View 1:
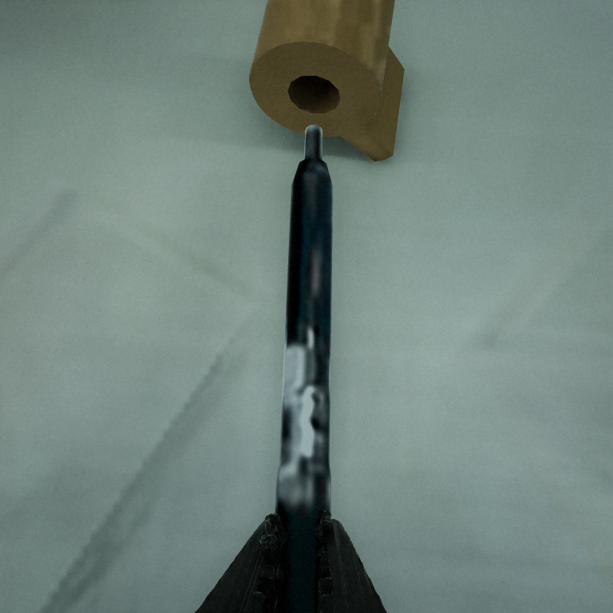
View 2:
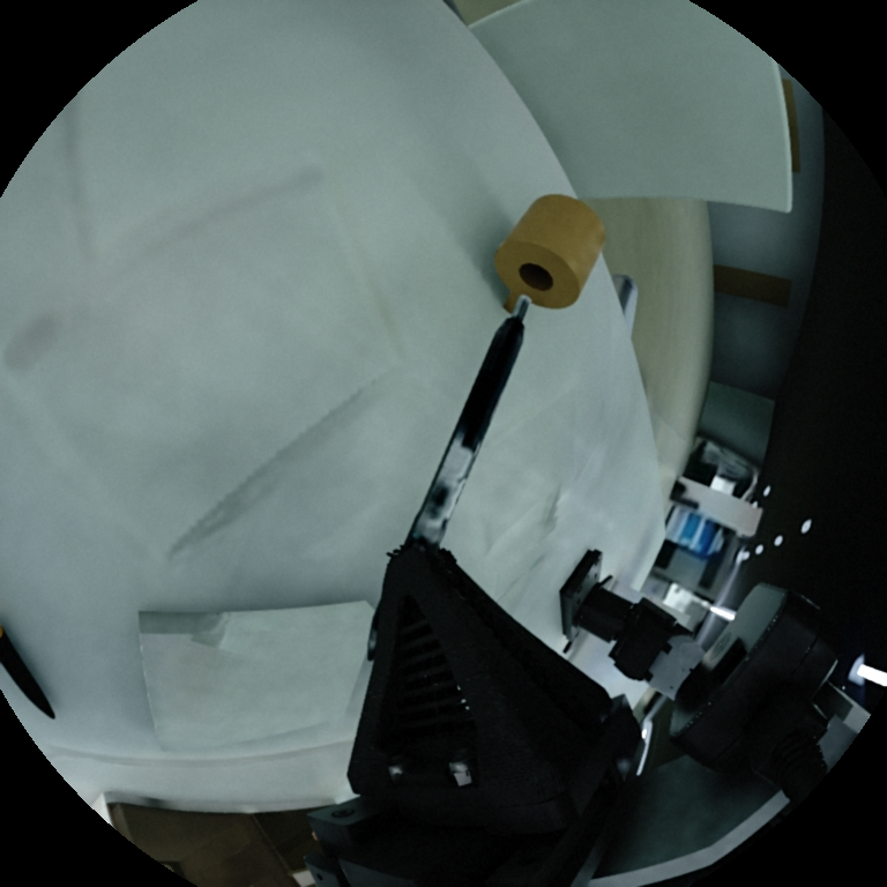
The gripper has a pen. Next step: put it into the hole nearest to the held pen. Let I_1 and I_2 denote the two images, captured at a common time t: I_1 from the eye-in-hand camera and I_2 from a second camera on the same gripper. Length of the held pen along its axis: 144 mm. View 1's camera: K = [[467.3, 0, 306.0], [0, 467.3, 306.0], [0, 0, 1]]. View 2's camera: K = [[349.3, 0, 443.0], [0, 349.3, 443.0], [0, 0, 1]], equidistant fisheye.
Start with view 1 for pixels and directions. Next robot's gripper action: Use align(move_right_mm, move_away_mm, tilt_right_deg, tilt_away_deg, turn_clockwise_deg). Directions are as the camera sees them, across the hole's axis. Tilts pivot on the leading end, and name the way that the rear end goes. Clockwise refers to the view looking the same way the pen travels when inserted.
align(-1.7, -0.5, -7, 4, 0)

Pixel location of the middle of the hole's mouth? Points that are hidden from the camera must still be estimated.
[314, 95]

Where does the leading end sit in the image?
[313, 130]

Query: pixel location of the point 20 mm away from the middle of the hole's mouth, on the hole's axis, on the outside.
[301, 159]

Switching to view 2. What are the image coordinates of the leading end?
[525, 298]

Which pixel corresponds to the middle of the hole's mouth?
[535, 277]

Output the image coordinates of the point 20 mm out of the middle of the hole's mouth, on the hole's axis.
[513, 314]

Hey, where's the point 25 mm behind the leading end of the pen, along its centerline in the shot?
[501, 355]

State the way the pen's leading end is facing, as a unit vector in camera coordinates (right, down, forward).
[0.39, -0.92, 0.07]

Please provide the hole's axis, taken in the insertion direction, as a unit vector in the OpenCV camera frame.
[0.51, -0.85, 0.13]

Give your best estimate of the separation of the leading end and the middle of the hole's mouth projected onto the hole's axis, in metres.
0.0104 m

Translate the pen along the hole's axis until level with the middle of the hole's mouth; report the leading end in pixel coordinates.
[536, 280]

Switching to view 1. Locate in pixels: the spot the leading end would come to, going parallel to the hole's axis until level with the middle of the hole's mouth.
[319, 98]
